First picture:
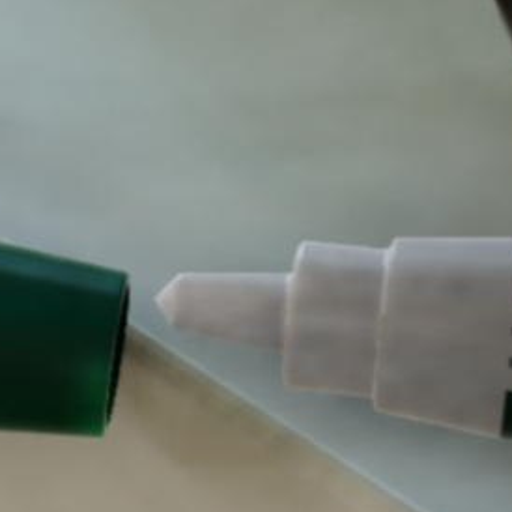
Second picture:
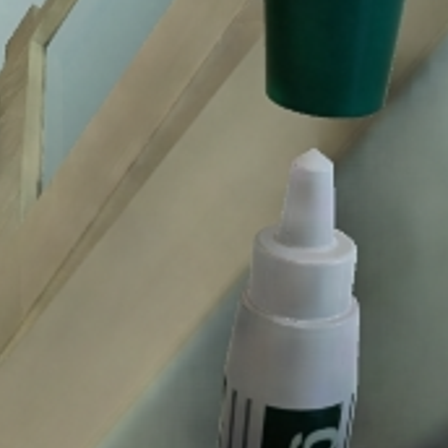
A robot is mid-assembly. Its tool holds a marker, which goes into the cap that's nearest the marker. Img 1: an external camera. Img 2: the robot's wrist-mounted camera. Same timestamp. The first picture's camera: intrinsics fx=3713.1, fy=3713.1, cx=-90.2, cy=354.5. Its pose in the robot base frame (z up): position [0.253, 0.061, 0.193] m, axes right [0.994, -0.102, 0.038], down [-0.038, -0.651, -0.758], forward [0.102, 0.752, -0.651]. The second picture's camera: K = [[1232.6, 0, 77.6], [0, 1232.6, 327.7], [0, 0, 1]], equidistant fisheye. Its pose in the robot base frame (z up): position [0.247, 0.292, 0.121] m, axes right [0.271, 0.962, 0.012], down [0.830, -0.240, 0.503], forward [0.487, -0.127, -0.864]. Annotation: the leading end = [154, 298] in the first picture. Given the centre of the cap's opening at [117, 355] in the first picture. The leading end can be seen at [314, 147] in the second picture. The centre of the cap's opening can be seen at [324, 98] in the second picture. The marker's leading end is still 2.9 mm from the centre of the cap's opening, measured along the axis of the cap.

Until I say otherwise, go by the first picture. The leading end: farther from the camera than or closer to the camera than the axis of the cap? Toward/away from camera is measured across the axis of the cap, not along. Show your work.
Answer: The first picture: leading end at [154, 298], cap at [117, 355]
The second picture: leading end at [314, 147], cap at [324, 98]
Let g be the gap along the axis, d the offset away from the first picture's camera, and s the offset downward in the first picture
s ≈ -5.5 mm
In the first picture it looks 2.4 mm out along the axis: 1.0 g + 0.06 d = 2.4
In the second picture it looks -0.6 mm across the axis (right is positive): 0.6 d - 0.8 s = -0.6
Solving: g = 2.9 mm, d = -8.3 mm
Answer: Closer
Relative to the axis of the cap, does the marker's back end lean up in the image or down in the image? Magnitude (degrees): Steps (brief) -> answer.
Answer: Leading end at [154, 298]
20 mm back along its center line: [383, 324]
If it were straight, that would be at [381, 333]
The difference has a component of 8.9 px up in the image
At about 11.53 px/mm, that's 8.9 / 11.53 = 0.8 mm
Its back end leans asin(0.8 / 20) = 2° that way, so its leading end points down in the image
Answer: 2° up
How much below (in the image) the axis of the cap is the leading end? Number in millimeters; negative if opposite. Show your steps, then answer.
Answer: Leading end at [154, 298], cap at [117, 355]
Gap along the axis ≈ 2.9 mm
Pushed straight in, it lands at [120, 293]
Its miss has a component of 61.6 px up in the image
Scale that way ≈ 11.27 px/mm
Offset = 61.6 / 11.27 = 5.5 mm
Answer: -5.5
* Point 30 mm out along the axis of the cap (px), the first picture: [451, 406]
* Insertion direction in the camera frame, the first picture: [-0.98, -0.15, 0.12]
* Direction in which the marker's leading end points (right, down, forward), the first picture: [-0.98, -0.11, 0.15]
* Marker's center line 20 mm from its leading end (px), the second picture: [299, 298]
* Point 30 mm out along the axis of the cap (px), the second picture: [301, 307]
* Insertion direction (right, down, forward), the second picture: [0.02, -0.86, -0.50]
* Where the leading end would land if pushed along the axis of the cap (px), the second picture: [316, 124]
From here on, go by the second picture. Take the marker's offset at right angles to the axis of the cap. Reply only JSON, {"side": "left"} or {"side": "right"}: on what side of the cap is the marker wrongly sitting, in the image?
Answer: {"side": "left"}
